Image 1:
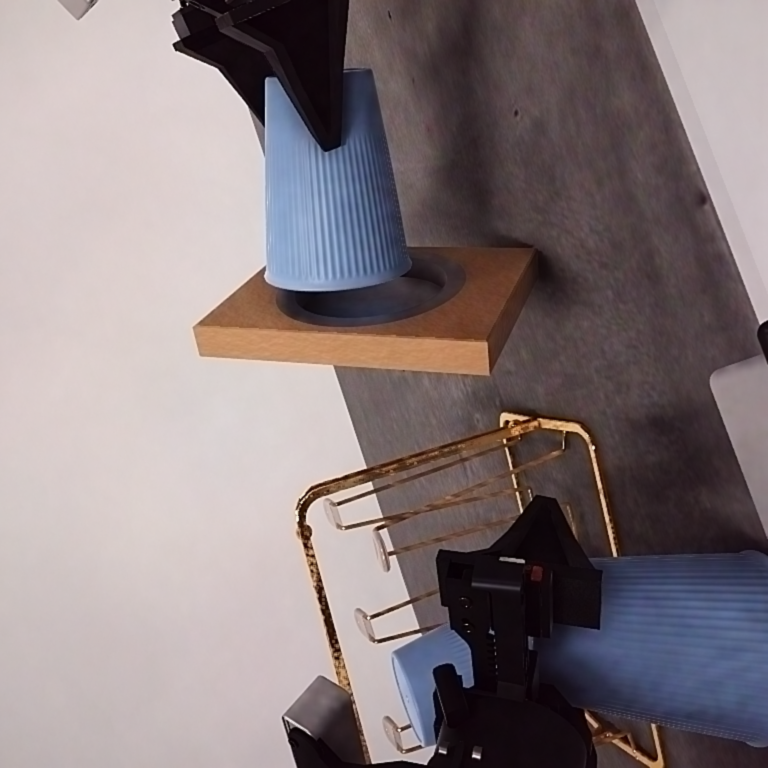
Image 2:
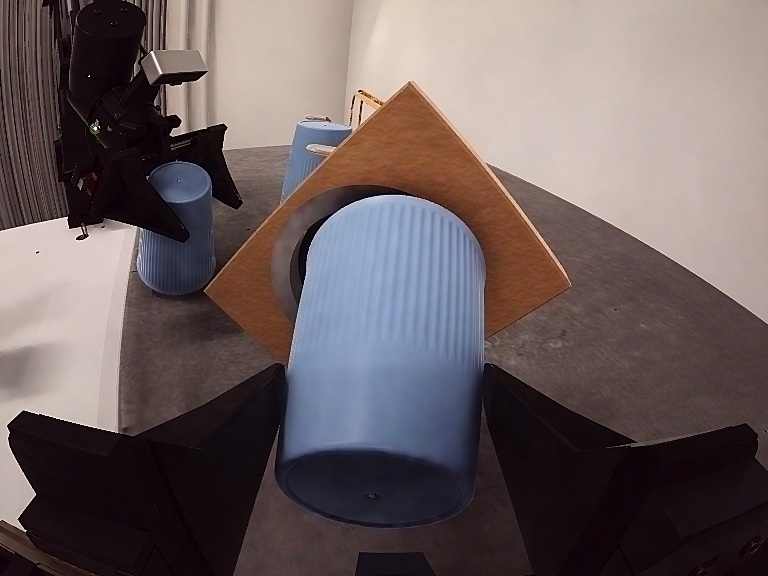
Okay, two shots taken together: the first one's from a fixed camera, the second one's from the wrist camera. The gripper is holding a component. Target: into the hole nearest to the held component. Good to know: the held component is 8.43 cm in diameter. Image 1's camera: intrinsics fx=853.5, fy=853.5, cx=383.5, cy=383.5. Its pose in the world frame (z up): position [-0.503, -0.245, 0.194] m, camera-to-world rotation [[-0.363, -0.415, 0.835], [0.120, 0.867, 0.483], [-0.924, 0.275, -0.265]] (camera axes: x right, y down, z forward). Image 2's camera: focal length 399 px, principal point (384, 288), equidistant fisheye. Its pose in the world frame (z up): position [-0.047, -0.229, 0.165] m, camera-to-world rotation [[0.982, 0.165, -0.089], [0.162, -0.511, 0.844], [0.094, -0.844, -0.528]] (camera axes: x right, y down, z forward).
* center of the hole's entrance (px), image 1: (370, 284)
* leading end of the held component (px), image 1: (338, 270)
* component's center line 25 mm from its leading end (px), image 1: (334, 227)
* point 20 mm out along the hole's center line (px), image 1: (365, 251)
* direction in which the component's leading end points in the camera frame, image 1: [0.07, 0.92, 0.38]
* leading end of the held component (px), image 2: (395, 277)
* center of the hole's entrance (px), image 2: (370, 289)
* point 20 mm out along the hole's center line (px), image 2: (362, 311)
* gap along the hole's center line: 8.1 mm
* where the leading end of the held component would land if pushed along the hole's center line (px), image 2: (397, 269)
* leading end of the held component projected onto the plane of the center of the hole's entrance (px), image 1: (340, 283)
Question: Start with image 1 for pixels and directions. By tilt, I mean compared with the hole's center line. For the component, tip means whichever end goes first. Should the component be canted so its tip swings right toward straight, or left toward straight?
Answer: Right
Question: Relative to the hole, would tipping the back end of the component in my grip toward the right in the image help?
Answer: No
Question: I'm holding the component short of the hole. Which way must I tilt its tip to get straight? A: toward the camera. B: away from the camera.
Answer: B
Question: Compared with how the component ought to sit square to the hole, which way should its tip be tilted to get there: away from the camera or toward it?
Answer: Away from the camera
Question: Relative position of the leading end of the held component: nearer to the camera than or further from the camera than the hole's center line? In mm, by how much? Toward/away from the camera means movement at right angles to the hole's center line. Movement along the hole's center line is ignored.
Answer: 8.0 mm further
